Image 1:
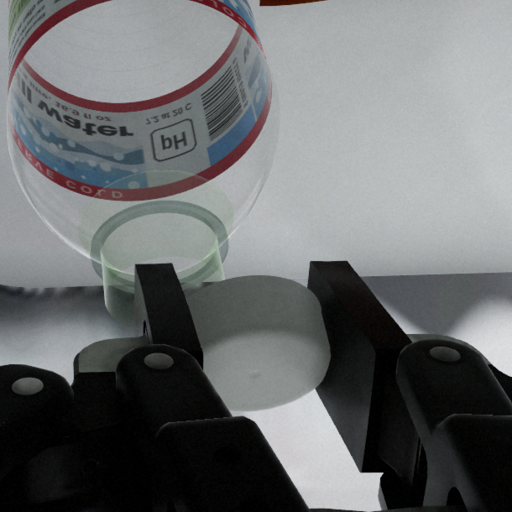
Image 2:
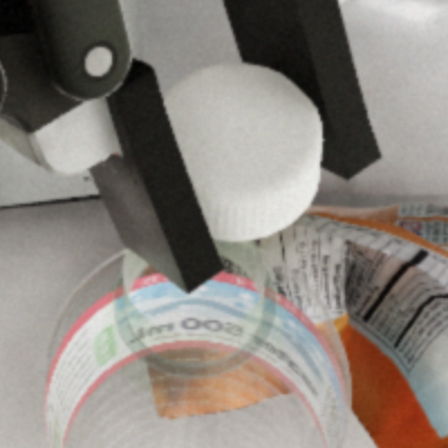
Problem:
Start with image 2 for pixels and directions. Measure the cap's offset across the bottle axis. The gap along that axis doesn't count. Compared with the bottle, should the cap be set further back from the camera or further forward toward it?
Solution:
Further forward

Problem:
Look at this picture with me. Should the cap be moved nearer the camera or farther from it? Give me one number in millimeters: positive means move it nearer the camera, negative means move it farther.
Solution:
+13.0 mm

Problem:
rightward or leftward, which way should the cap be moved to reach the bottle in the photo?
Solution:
leftward

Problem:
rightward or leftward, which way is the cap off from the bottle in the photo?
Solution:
rightward

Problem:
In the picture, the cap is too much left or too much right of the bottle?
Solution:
Too much right
